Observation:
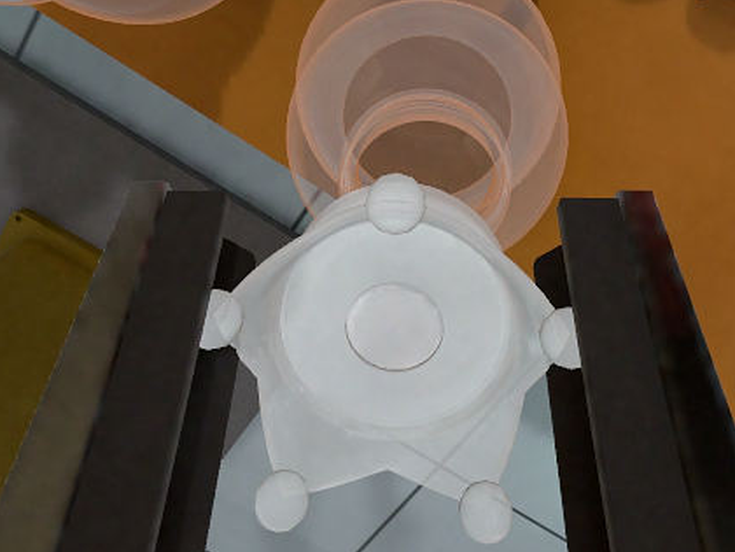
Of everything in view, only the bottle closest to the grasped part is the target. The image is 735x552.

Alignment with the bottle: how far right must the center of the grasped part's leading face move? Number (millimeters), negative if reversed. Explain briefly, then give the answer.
Leading end at [399, 287], bottle at [423, 193]
Gap along the axis ≈ 26.4 mm
Pushed straight on, it lands at [405, 224]
Its miss has a component of 16.5 px left
Scale that way ≈ 4.61 px/mm
Offset = 16.5 / 4.61 = 3.6 mm
Answer: 3.6
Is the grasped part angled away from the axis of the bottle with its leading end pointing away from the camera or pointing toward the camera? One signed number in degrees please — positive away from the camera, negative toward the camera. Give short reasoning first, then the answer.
If it were straight, the grasped part would be seen about 31° from end-on
It's seen about 25° from end-on
Its back end leans 31 - 25 = 6° toward the camera, so its leading end points away from the camera
Answer: 6
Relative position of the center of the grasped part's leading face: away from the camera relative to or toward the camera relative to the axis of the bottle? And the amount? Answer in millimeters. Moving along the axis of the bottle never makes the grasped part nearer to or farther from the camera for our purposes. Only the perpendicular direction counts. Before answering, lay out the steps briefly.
Leading end at [399, 287], bottle at [423, 193]
Gap along the axis ≈ 26.4 mm
Pushed straight on, it lands at [405, 224]
Its miss has a component of 32.2 px away from the camera
Scale that way ≈ 4.24 px/mm
Offset = 32.2 / 4.24 = 7.6 mm
Answer: Away, 7.6 mm
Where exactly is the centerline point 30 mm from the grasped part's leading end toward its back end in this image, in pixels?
[387, 387]
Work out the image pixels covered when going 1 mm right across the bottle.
4.7
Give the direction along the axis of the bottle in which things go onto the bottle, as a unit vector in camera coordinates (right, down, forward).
[0.03, -0.33, 0.94]
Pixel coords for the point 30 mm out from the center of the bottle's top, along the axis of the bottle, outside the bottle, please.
[421, 260]
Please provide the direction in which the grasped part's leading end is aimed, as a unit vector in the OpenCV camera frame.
[0.02, -0.22, 0.98]
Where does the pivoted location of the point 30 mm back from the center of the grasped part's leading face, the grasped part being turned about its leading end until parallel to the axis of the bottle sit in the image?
[387, 409]
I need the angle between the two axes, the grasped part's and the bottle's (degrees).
7°
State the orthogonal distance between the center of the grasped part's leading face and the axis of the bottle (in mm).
8.4 mm
